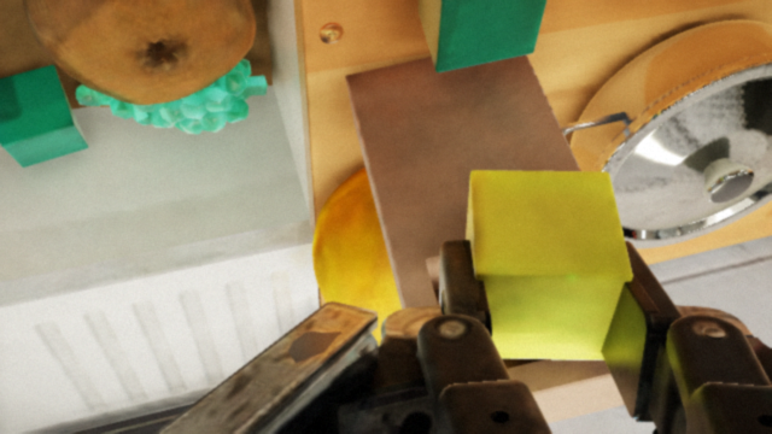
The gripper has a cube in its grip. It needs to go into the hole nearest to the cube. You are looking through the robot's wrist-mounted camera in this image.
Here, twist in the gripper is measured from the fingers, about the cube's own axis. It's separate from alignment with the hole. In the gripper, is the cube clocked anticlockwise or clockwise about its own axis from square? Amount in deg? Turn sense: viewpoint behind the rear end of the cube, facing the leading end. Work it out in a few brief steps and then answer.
Across its leading end, its midline runs from [465, 305] to [595, 307]
Square in the fingers, that would run from [465, 306] to [595, 306]
So it's rolled about 1° clockwise
Answer: clockwise, 1°

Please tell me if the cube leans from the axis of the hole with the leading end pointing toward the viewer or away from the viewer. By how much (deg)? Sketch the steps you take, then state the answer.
Leading end at [530, 306]
20 mm back along its center line: [541, 249]
If it were straight, that would be at [536, 261]
The difference has a component of 12.4 px away from the viewer
At about 4.05 px/mm, that's 12.4 / 4.05 = 3.1 mm
Its rear end leans asin(3.1 / 20) = 9° that way, so its leading end points toward the viewer
Answer: toward, 9°

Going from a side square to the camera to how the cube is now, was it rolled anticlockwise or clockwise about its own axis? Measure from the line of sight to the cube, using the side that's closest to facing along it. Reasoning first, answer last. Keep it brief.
Across its leading end, its midline runs from [465, 305] to [595, 307]
Square to the camera, that would run from [466, 293] to [596, 319]
So it's rolled about 13° anticlockwise
Answer: anticlockwise

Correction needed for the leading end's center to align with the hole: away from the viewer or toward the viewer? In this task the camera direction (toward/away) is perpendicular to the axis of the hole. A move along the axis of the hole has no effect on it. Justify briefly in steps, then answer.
Leading end at [530, 306], hole at [510, 300]
Gap along the axis ≈ 7.8 mm
Pushed straight in, it lands at [528, 321]
Its miss has a component of 19.3 px toward the viewer
Scale that way ≈ 3.7 px/mm
Offset = 19.3 / 3.7 = 5.2 mm
Answer: away

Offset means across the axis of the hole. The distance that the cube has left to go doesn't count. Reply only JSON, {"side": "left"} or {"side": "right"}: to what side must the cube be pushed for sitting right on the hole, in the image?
{"side": "left"}

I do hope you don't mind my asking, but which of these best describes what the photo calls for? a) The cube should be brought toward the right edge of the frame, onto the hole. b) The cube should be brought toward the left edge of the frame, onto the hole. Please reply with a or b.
b

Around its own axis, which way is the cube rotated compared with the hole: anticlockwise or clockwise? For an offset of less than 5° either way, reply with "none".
clockwise

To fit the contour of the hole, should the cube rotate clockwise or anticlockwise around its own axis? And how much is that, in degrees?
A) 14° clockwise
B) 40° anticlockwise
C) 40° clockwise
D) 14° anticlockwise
D
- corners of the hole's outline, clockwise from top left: [424, 258], [554, 228], [603, 345], [459, 380]
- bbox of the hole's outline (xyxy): [424, 228, 603, 380]
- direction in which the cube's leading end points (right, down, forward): [0.03, 0.68, 0.73]
